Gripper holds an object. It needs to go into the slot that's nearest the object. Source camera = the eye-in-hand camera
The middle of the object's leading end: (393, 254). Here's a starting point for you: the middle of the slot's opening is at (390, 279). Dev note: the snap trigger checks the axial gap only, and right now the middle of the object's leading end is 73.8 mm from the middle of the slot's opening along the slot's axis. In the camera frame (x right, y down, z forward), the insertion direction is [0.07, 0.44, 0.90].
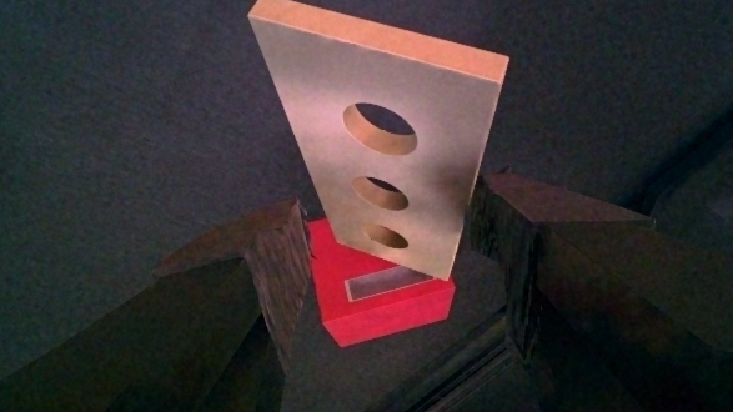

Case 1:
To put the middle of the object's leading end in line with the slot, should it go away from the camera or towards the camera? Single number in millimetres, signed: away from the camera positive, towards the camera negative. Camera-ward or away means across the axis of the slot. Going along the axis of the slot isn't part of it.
18
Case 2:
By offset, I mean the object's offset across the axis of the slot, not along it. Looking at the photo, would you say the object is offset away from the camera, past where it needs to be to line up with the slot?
No
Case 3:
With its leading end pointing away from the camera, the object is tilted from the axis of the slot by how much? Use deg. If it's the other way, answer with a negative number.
1
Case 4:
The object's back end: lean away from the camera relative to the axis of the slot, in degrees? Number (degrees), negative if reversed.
-1
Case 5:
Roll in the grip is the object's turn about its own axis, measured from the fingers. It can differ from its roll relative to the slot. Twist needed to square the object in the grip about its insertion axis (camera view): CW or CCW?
CCW
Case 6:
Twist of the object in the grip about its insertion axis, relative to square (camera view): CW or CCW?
CW
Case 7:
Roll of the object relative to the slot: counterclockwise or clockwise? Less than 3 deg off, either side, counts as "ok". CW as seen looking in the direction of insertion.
Clockwise
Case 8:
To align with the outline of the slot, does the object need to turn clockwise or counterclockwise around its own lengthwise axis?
Counterclockwise
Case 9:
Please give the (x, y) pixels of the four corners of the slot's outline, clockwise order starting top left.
(347, 280), (427, 259), (434, 278), (352, 300)
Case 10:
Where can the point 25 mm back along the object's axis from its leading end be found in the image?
(389, 211)
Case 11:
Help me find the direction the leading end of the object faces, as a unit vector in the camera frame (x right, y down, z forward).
[0.06, 0.42, 0.91]
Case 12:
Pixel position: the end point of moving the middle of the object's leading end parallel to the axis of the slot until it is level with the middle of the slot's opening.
(400, 322)
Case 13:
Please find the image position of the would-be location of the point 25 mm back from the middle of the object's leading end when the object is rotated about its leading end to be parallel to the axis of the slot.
(388, 209)
